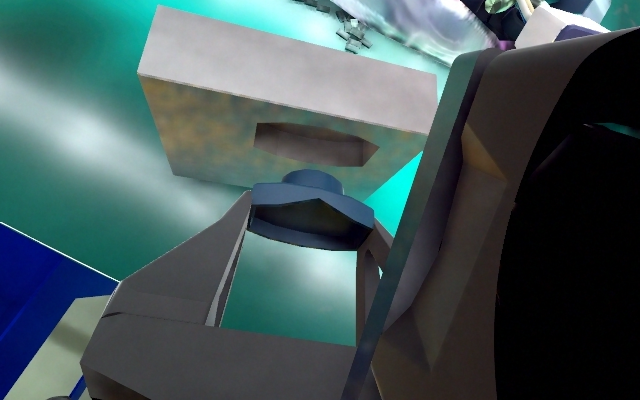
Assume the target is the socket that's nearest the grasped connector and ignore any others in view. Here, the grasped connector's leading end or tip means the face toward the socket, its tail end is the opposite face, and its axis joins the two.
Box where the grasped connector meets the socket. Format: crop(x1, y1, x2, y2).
crop(210, 80, 420, 290)
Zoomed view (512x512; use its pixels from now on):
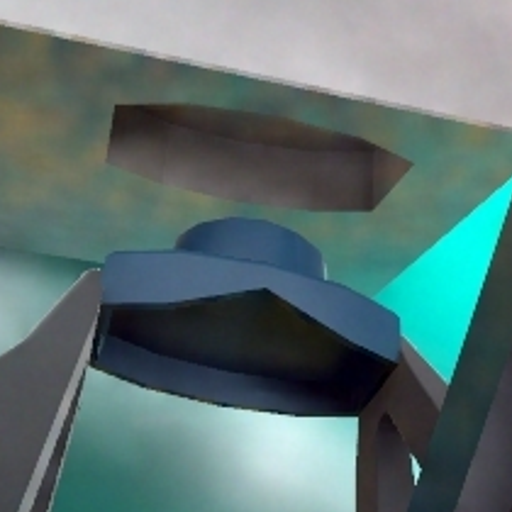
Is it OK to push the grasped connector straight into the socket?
No. Tilt the grasped connector's tail end 16° away from the viewer, pivoting on its leading end. Shift the grasped connector 2.5 mm toward the viewer. Then push it straight in.
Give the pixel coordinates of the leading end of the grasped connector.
(250, 256)
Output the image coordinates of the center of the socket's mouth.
(255, 163)
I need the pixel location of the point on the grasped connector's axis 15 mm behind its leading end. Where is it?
(243, 323)
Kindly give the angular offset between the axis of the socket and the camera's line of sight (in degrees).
62
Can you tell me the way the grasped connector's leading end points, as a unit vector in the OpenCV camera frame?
[0.06, -0.81, 0.59]
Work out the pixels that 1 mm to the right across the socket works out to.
5.3
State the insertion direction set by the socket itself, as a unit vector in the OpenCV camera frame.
[0.08, -0.94, 0.34]
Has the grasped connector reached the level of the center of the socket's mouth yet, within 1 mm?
no
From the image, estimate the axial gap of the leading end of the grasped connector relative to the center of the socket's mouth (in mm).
17.9
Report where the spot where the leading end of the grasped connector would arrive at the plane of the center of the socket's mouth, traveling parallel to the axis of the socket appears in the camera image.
(257, 169)
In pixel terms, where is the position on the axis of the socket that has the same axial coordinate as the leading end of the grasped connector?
(247, 250)
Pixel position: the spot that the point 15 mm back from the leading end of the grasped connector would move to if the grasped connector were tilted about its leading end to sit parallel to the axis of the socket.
(243, 333)
